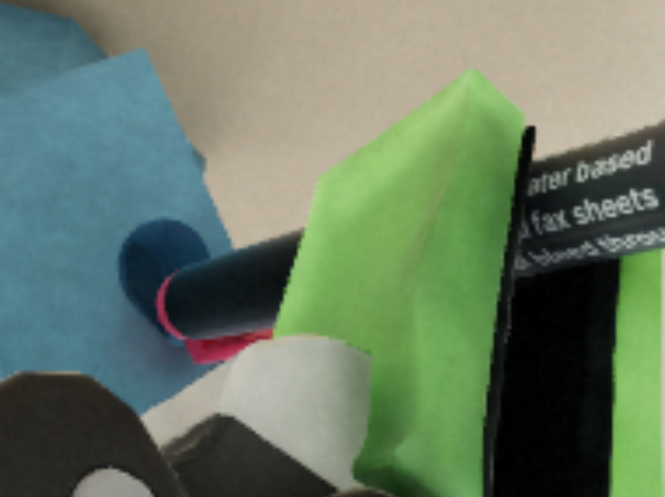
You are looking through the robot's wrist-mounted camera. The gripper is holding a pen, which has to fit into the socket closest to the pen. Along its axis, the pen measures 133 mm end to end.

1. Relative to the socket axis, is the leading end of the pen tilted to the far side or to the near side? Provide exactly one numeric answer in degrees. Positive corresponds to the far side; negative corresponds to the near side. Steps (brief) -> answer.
If it were straight, the pen would be seen about 30° from end-on
It's seen about 26° from end-on
Its back end leans 30 - 26 = 4° to the near side, so its leading end points to the far side
Answer: 4
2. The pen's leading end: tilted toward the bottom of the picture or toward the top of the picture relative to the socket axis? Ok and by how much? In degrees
1° up
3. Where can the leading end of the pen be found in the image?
[191, 315]
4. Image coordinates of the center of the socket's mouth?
[171, 279]
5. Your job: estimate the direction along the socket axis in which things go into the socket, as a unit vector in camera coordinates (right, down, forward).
[-0.58, 0.24, 0.78]
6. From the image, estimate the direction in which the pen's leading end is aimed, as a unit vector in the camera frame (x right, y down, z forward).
[-0.53, 0.22, 0.82]
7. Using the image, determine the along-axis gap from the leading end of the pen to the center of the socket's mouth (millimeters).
2.3
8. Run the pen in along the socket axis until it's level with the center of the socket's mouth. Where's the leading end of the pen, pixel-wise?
[183, 317]
